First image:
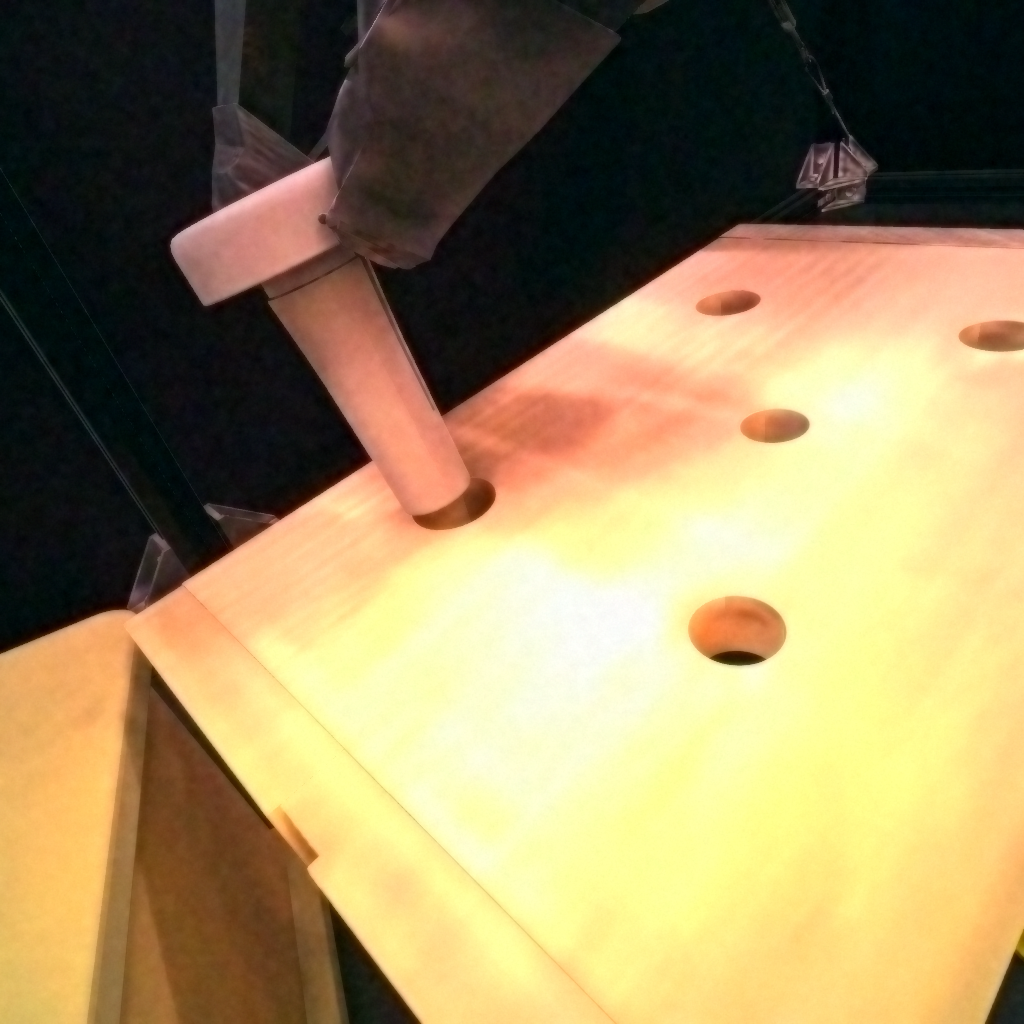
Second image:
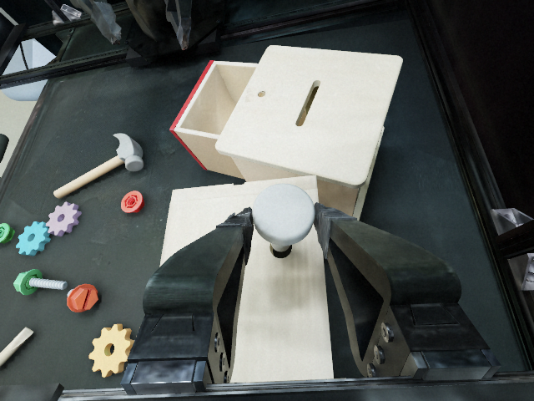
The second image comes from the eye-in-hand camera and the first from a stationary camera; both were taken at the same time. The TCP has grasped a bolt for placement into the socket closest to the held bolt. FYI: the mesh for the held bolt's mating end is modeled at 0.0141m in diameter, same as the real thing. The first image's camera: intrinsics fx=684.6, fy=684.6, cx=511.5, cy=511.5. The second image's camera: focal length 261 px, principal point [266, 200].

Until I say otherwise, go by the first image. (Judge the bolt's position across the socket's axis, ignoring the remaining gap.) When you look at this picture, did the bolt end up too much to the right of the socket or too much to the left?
left

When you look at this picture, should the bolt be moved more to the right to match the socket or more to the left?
right

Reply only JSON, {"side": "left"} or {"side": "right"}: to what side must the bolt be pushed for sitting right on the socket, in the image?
{"side": "right"}

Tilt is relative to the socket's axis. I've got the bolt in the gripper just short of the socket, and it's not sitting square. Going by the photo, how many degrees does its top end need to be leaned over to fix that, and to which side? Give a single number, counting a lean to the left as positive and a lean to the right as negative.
-8.8°

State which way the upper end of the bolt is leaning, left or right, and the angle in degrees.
Left, 8.8 degrees

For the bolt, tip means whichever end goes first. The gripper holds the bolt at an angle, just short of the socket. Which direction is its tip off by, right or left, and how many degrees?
Right, 8.8 degrees

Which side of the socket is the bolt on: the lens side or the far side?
the lens side

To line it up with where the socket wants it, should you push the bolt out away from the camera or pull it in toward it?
Push out

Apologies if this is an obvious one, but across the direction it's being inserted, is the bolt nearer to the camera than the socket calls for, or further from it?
nearer

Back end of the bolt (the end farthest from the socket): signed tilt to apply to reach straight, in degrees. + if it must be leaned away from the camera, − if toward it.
-8.1°

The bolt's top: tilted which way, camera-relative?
Away from the camera.
